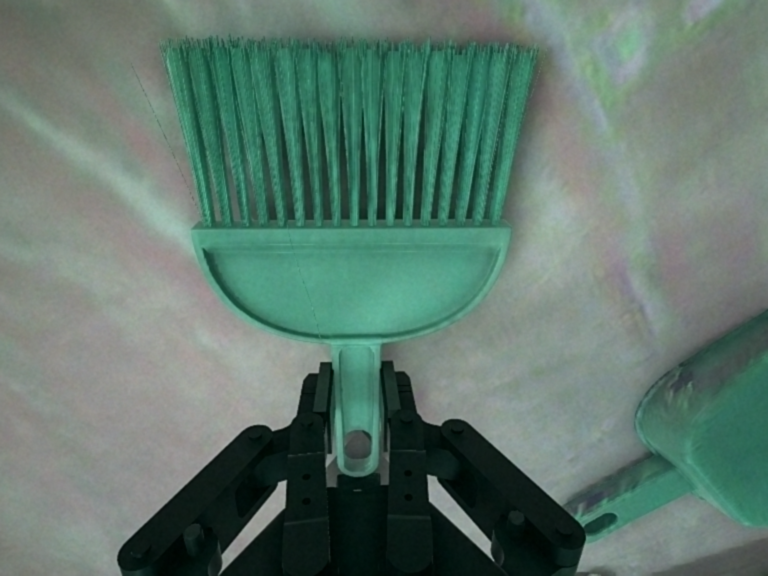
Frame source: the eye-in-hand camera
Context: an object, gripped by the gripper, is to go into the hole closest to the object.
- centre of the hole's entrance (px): [358, 481]
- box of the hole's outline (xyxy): [335, 472, 380, 490]
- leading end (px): [358, 470]
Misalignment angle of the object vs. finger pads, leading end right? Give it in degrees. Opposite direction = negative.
0
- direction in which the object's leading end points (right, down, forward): [-0.01, 0.90, 0.44]
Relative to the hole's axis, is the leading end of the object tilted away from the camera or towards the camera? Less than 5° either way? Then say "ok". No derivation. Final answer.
ok
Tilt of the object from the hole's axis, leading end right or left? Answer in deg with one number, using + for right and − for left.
-1
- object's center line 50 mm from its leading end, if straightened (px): [354, 395]
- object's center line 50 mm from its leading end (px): [357, 394]
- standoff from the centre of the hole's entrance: 0.2 cm
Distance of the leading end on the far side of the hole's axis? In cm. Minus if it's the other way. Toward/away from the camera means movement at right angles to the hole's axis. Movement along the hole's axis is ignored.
+0.5
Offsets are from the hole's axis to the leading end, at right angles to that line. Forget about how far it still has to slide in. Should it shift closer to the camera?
Yes
